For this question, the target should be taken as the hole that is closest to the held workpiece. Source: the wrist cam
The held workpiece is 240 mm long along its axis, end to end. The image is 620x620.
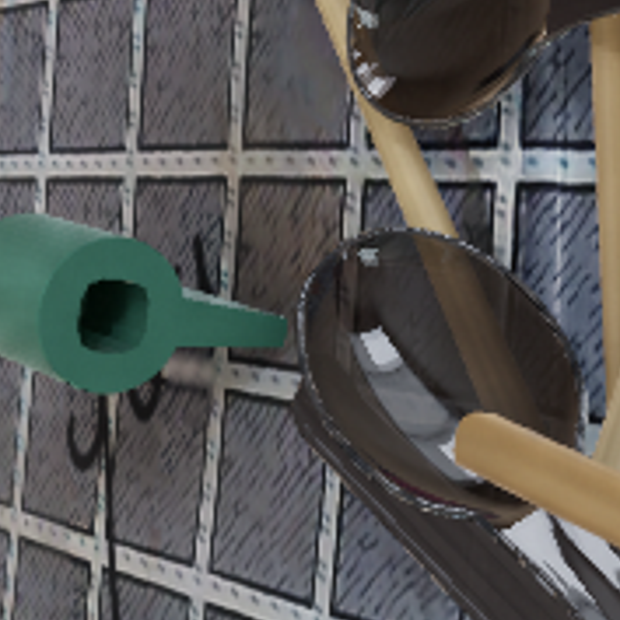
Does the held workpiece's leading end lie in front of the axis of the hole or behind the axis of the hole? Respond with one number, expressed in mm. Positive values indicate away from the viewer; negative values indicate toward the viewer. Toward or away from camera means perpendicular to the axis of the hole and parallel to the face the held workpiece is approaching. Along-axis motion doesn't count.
-3

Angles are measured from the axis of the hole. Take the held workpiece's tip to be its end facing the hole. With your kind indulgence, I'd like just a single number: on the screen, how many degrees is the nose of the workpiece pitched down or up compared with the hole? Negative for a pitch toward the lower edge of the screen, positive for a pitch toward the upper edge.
+4°

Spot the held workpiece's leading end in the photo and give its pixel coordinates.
(474, 439)

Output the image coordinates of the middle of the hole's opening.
(113, 316)

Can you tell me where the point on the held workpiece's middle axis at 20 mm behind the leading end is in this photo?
(564, 482)

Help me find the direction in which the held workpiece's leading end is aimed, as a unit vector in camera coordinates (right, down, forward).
[-0.57, -0.20, 0.80]

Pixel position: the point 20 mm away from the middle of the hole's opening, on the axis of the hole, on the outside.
(167, 334)

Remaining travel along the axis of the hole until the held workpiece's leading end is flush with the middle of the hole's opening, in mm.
110 mm

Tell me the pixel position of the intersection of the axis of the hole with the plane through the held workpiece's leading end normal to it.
(489, 447)

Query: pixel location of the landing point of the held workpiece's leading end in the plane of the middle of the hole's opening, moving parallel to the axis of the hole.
(101, 309)
